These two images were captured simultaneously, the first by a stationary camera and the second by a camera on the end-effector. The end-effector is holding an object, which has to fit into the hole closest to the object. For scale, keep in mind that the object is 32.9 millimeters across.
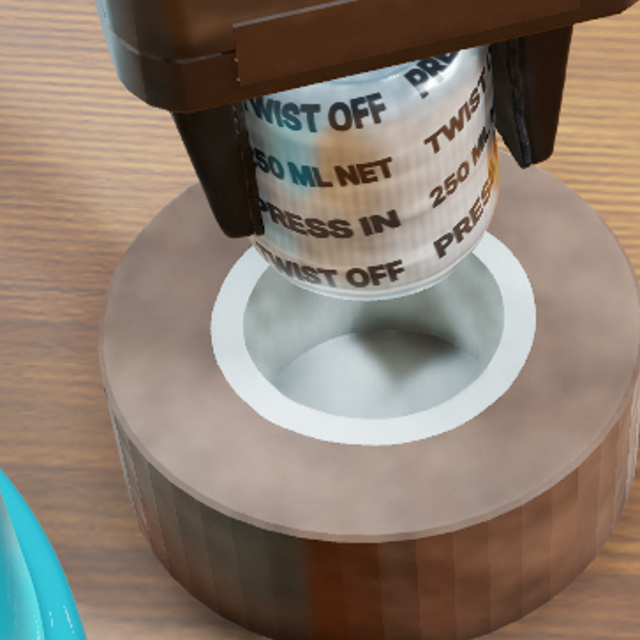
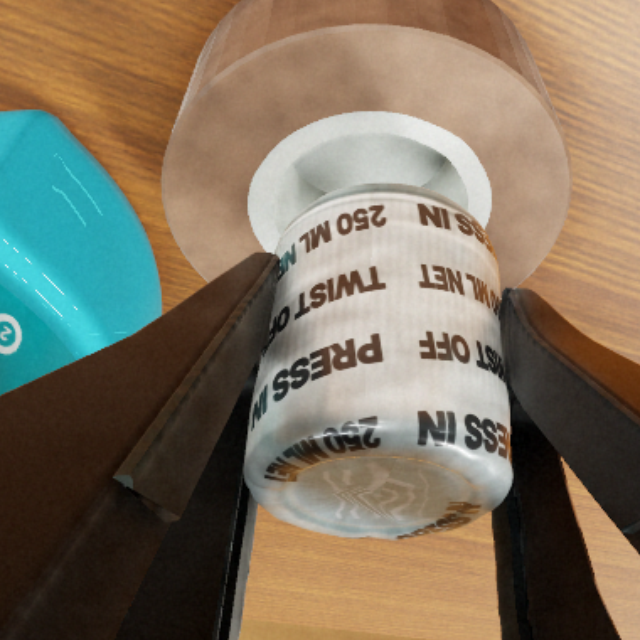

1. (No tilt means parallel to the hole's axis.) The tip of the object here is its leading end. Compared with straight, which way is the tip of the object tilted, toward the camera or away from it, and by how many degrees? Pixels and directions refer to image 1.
Away from the camera, 6°

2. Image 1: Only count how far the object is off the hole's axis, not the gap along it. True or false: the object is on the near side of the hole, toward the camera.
False

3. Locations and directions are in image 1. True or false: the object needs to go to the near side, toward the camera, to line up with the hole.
True

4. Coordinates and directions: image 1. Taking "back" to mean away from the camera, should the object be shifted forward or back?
forward
